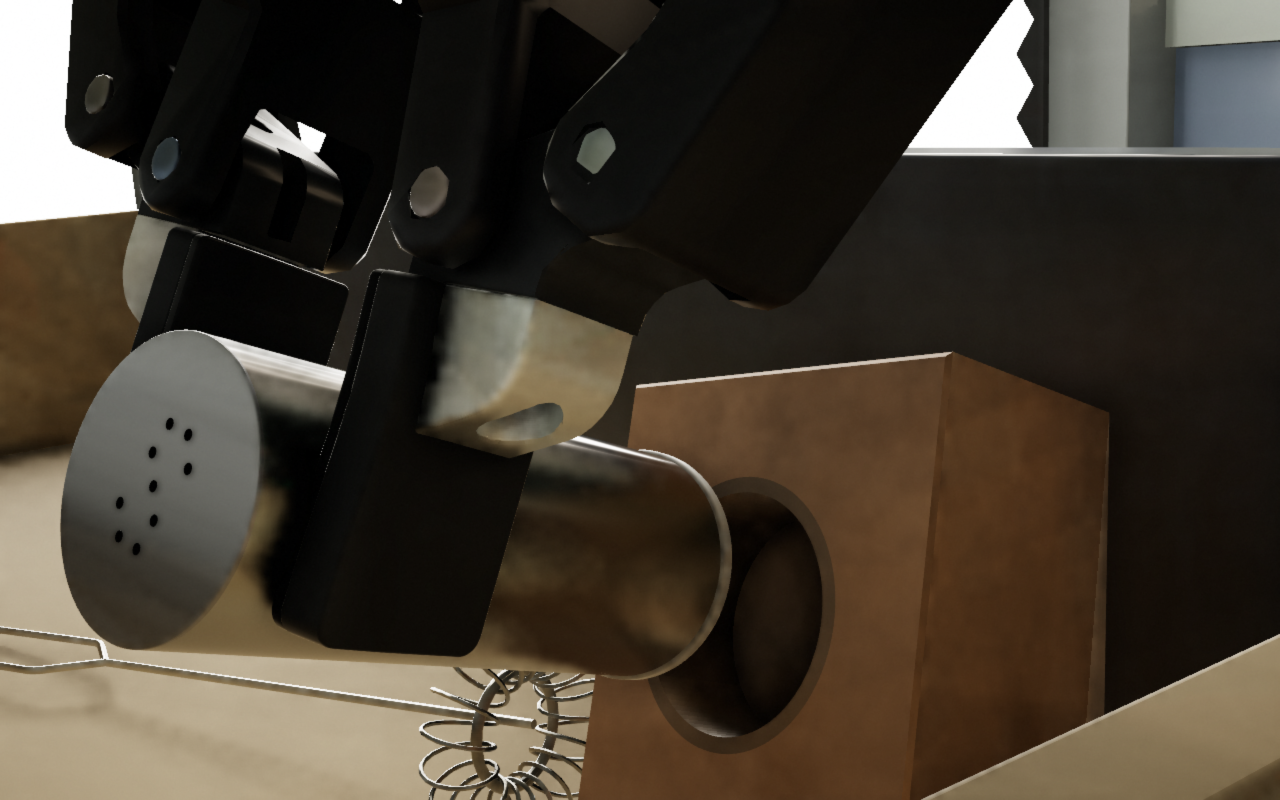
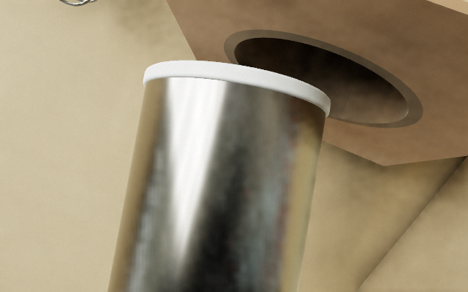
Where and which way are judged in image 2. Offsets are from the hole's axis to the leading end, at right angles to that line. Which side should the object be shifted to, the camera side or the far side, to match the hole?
The far side, 4.4 mm.
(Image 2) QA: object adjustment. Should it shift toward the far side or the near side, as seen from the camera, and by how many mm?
Far side, 4.4 mm
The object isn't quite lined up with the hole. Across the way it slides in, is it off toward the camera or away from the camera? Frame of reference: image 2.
toward
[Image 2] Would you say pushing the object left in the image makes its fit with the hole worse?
Yes
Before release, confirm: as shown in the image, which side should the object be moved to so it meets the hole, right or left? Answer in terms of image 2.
Right
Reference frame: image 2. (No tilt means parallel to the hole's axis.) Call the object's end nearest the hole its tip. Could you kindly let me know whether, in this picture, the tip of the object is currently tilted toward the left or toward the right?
The tip is tilted toward the left.
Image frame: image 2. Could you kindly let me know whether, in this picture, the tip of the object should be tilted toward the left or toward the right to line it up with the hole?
The tip should be tilted toward the right.
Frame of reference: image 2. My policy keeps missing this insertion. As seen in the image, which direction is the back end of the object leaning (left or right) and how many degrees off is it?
Right, 14 degrees
